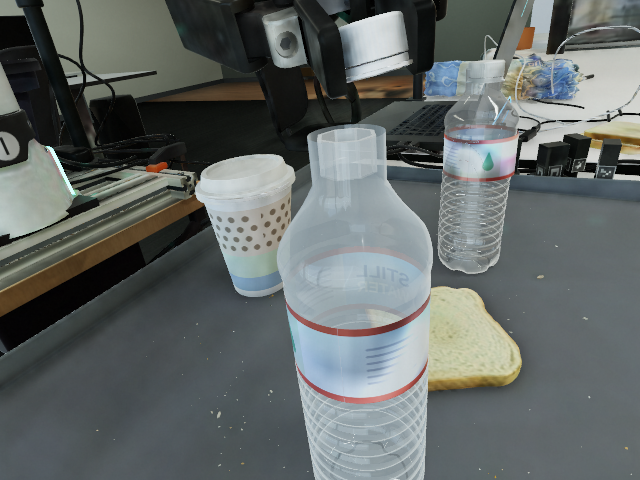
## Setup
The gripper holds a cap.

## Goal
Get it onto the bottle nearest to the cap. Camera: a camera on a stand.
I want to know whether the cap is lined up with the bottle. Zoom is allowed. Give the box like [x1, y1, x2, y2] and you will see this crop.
[290, 10, 480, 200]
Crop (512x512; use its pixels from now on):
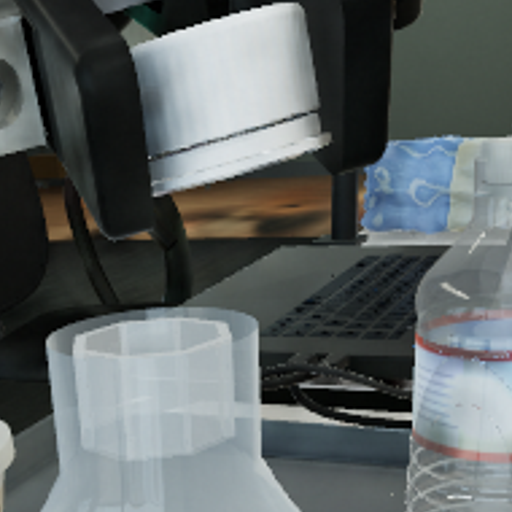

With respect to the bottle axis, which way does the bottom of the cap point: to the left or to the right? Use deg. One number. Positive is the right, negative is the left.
10

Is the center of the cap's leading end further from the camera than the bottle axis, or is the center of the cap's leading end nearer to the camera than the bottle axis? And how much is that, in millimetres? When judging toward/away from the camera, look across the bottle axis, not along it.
further, 9.0 mm

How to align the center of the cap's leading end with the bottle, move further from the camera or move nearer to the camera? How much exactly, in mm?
nearer, 9.0 mm

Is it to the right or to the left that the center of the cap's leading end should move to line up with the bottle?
left

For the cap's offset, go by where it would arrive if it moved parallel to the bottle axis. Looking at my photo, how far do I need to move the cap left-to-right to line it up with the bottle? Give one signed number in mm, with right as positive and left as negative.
-10.5 mm

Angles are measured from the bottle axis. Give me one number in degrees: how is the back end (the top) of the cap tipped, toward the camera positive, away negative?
-4°

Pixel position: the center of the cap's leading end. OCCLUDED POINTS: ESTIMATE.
(226, 173)

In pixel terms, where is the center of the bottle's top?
(151, 336)

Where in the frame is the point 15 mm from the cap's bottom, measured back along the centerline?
(200, 46)

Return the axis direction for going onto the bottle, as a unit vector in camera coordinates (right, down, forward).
[0.09, 0.88, 0.46]

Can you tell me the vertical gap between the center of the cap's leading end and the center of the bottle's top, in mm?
17.8 mm

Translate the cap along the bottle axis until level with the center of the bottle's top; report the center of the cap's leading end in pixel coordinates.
(230, 314)
